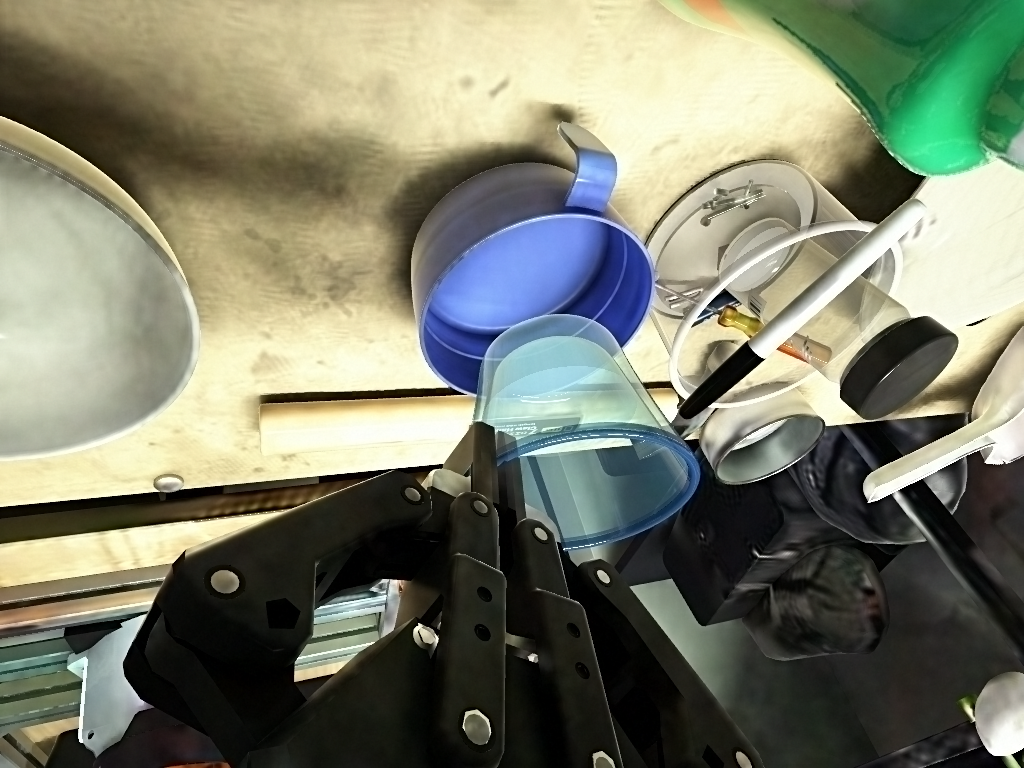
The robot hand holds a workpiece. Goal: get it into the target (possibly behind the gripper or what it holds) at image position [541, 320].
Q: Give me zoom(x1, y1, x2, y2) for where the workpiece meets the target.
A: zoom(240, 40, 780, 580)
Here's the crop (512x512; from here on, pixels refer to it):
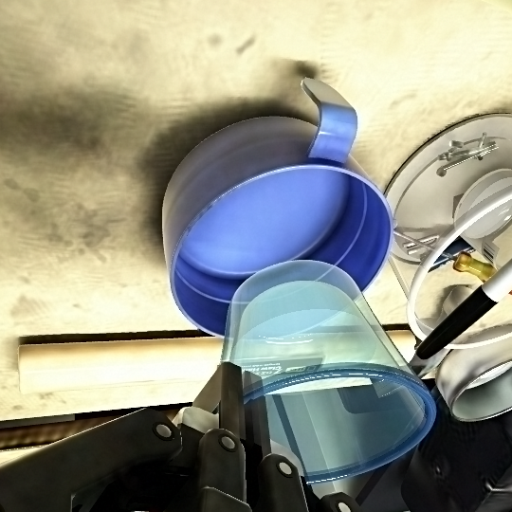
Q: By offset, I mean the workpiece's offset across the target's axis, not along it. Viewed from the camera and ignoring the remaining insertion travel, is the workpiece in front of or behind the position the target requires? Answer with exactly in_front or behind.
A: in_front
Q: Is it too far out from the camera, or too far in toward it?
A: Too far in toward the camera, 15.0 mm.
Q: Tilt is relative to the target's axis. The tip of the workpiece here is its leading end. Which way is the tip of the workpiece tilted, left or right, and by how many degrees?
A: Right, 9.4 degrees
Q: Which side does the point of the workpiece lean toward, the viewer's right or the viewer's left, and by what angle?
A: The viewer's right, 9.4°
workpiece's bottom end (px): (292, 301)
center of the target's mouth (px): (285, 265)
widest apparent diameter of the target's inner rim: 226 px
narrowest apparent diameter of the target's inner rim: 155 px
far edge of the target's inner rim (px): (312, 327)
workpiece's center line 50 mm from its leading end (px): (314, 409)
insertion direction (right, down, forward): [-0.27, -0.73, 0.62]
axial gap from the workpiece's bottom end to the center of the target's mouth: 33.9 mm
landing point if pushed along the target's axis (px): (269, 247)
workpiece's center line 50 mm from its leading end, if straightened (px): (336, 401)
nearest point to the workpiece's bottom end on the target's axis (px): (309, 318)
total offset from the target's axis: 15.4 mm
